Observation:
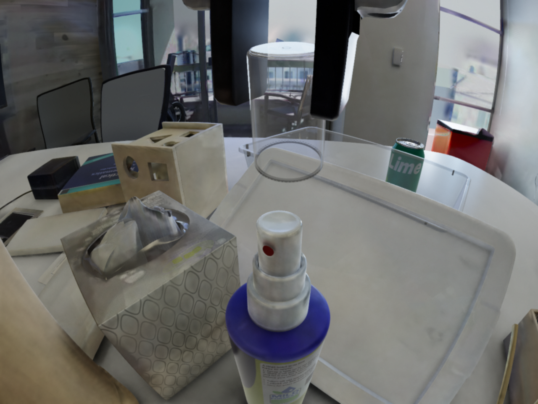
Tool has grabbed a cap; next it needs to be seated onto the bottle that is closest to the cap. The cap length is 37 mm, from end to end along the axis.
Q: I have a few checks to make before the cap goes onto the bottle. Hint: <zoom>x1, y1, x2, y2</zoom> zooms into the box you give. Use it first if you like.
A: <zoom>140, 40, 400, 300</zoom>
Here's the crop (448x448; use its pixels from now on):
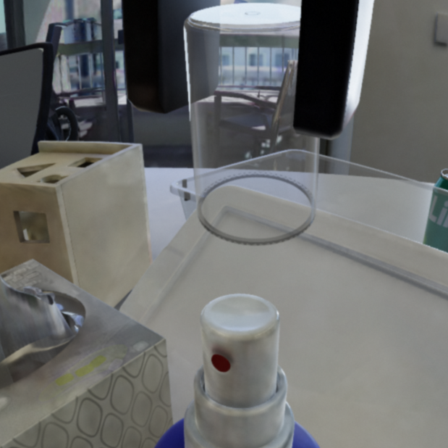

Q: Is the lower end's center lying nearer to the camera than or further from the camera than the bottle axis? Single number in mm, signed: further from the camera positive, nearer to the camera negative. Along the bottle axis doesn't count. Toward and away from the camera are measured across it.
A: +7.3

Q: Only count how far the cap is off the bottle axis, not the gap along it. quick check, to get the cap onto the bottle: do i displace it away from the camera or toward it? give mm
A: toward the camera, 7.3 mm

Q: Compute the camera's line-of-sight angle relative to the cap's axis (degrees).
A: 54

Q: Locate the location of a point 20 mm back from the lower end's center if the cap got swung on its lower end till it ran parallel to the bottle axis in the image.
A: (258, 103)

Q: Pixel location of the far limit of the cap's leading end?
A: (255, 175)

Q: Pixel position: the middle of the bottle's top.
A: (240, 312)

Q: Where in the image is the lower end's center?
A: (256, 206)

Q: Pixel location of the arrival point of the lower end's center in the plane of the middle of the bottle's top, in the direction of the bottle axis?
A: (253, 293)

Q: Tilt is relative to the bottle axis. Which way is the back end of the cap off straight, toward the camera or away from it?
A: Toward the camera, by 15°.

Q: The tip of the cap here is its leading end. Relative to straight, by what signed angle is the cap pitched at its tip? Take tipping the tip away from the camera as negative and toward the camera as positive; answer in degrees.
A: -15°

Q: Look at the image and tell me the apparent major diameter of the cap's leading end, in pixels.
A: 119

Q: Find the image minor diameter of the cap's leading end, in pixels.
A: 70

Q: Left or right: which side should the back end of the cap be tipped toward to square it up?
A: Right

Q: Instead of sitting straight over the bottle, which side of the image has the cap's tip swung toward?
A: Right
